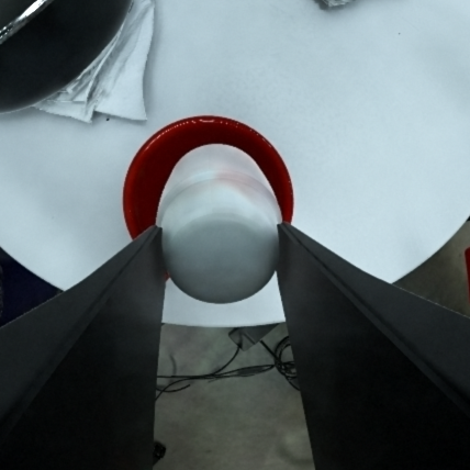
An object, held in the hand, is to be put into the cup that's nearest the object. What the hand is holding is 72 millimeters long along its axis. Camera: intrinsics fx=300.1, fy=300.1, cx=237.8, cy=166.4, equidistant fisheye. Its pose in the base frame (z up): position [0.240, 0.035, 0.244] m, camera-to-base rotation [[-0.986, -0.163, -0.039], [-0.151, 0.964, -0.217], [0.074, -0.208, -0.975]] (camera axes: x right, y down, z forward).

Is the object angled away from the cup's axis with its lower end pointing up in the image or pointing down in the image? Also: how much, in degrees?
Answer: up, 27°

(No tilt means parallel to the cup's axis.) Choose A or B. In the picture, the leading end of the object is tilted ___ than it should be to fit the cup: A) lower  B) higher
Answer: B

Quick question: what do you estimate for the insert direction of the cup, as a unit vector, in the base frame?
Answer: [0.00, 0.00, -1.00]

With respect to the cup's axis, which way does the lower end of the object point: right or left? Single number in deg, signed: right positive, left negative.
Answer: -1

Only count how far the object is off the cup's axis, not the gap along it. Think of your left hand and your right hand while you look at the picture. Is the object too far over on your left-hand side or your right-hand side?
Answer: It's too far over on the right-hand side.

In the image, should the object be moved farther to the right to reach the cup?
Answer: No

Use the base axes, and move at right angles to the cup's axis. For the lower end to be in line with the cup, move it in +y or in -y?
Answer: +y

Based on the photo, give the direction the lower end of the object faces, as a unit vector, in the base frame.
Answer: [0.09, -0.44, -0.89]

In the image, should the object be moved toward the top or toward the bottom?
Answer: Bottom
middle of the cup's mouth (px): (208, 198)
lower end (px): (216, 191)
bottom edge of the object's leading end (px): (215, 234)
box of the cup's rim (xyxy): [131, 122, 286, 277]
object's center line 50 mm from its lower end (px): (220, 245)
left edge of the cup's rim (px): (130, 196)
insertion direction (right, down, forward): [-0.07, 0.21, 0.98]
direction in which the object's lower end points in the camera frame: [-0.09, -0.25, 0.96]

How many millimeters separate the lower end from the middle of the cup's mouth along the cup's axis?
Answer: Unclear when looking along the axis: probably 7 to 24 mm. A look from the side would settle it.
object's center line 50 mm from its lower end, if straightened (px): (216, 170)
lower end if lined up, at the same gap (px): (207, 194)
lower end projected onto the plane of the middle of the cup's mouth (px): (216, 195)
